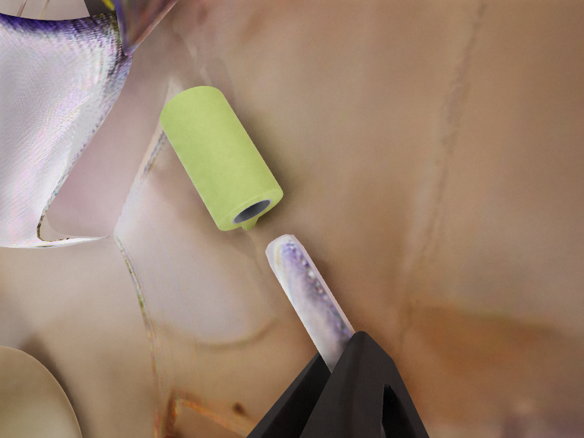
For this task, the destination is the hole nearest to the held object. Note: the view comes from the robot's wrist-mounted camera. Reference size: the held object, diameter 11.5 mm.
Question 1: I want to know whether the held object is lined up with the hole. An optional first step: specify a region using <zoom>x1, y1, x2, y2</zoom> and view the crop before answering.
<zoom>180, 120, 410, 350</zoom>
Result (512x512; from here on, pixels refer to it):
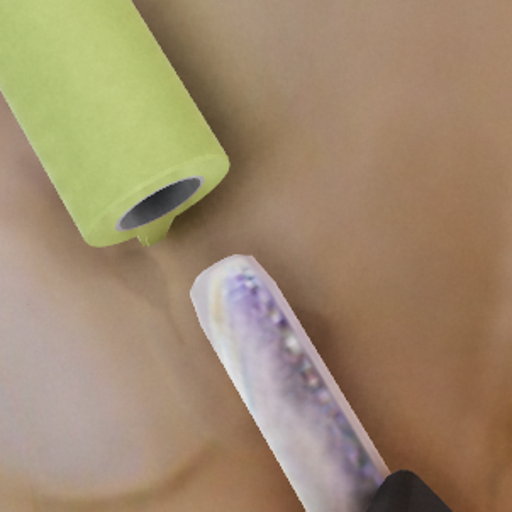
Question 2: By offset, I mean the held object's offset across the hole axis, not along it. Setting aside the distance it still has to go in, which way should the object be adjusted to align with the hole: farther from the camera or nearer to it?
Farther
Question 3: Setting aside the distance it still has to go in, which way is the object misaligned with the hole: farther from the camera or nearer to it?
Nearer
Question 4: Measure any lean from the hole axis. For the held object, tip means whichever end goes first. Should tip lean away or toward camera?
toward
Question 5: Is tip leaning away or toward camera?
away
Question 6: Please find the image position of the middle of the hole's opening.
[160, 204]
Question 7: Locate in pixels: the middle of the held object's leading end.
[217, 268]
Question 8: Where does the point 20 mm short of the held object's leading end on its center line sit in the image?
[293, 397]
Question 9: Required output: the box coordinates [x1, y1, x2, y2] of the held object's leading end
[185, 248, 249, 287]
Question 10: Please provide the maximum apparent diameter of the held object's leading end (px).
73
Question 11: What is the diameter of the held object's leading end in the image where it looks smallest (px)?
15
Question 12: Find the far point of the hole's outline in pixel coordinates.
[166, 213]
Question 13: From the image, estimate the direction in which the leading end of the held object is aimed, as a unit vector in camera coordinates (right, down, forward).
[-0.51, -0.83, 0.24]
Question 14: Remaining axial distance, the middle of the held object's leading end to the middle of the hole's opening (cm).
1.26 cm
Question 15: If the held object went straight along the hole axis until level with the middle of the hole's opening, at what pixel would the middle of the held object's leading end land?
[171, 191]
